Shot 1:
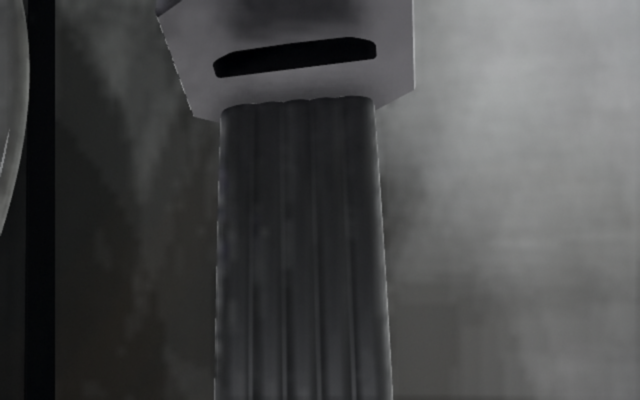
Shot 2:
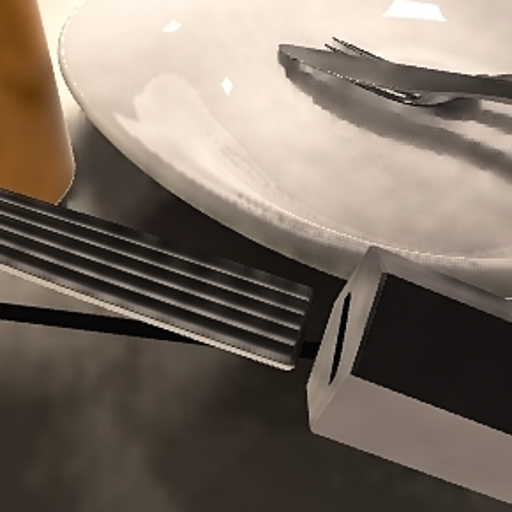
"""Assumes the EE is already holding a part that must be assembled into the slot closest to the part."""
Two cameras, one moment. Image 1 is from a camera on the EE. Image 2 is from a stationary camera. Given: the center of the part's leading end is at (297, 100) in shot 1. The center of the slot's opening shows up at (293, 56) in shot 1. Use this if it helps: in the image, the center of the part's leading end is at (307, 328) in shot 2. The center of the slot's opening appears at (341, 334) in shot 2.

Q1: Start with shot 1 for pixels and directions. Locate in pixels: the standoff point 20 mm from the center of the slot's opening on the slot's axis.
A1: (302, 229)

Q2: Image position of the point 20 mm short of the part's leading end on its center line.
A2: (301, 300)

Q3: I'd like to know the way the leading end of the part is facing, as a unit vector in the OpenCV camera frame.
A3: [-0.03, -0.86, 0.50]

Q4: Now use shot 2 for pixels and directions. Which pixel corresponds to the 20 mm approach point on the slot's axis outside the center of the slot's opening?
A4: (199, 279)

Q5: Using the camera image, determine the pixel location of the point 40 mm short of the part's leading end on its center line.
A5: (16, 232)

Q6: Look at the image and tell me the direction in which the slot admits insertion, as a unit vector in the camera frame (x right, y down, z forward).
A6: [0.92, 0.37, 0.16]

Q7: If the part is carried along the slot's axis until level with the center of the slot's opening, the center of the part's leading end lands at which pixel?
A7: (337, 340)

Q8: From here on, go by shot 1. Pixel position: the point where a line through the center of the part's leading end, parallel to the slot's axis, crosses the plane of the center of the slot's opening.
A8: (295, 67)

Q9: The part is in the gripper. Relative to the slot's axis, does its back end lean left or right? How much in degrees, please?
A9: Left, 1°

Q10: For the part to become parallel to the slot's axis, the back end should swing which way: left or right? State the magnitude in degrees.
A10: Right, 1°

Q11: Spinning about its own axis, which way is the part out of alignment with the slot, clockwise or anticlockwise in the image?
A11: It's out clockwise.

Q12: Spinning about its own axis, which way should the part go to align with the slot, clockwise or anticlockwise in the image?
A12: It should go anticlockwise.

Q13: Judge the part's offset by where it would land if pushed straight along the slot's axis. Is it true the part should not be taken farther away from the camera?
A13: Yes

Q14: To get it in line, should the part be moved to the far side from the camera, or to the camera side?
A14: To the camera side, 1.5 mm.

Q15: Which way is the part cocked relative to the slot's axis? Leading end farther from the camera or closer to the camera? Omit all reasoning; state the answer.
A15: Closer

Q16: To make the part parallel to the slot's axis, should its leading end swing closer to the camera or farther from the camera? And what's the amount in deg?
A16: Farther, 6°

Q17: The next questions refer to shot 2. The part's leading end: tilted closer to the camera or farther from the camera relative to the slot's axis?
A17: Closer

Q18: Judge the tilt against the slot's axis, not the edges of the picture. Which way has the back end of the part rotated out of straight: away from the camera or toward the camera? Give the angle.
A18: Away from the camera, 6°
